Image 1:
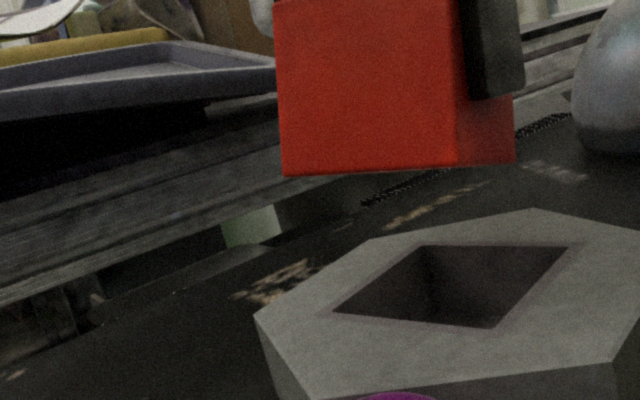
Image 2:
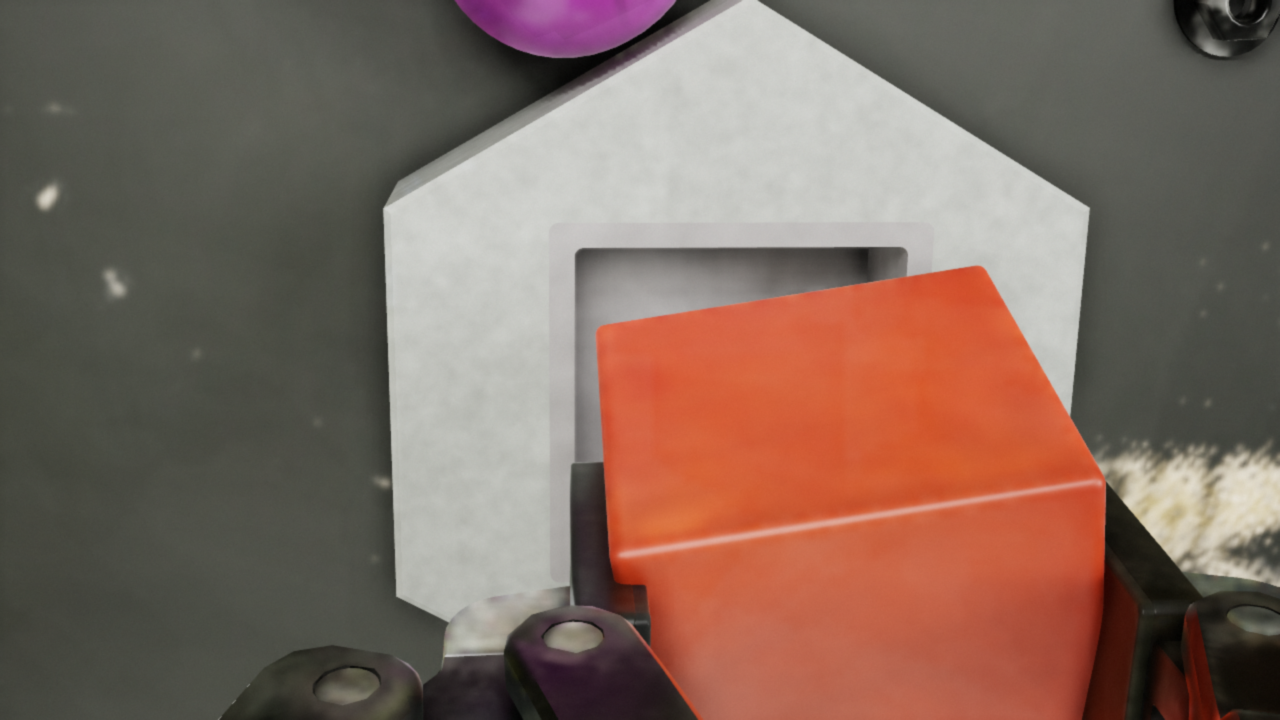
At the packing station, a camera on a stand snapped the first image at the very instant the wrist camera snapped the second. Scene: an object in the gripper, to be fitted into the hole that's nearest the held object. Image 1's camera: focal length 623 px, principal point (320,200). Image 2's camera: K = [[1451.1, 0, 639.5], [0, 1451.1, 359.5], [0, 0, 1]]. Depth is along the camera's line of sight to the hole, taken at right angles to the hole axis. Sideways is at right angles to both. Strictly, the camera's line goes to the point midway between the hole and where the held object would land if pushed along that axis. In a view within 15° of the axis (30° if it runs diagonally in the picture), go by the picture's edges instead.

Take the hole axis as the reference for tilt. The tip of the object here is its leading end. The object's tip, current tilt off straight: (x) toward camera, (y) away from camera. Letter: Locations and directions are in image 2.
x

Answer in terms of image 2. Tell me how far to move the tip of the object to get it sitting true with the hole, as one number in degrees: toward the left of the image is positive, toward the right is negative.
9°

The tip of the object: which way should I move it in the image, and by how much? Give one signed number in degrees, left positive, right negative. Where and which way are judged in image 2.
9°

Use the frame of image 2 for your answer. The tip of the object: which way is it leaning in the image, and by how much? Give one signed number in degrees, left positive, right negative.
-9°

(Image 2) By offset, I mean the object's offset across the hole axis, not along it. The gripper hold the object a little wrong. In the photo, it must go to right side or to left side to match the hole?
Left side

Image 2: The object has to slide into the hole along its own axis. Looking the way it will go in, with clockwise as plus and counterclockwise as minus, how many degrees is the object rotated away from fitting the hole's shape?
-10°

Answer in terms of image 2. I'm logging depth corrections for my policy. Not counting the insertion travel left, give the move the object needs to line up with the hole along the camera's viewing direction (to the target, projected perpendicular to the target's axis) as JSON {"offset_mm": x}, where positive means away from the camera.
{"offset_mm": 2}

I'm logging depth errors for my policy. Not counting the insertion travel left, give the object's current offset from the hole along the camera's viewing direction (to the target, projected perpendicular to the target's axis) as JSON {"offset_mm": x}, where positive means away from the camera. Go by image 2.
{"offset_mm": -2}

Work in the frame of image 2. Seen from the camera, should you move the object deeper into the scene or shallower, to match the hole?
Deeper

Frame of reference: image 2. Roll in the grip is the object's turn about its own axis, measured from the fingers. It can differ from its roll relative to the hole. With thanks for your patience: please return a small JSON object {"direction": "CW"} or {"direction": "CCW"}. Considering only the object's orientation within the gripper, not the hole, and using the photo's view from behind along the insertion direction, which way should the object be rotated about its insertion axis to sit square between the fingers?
{"direction": "CW"}
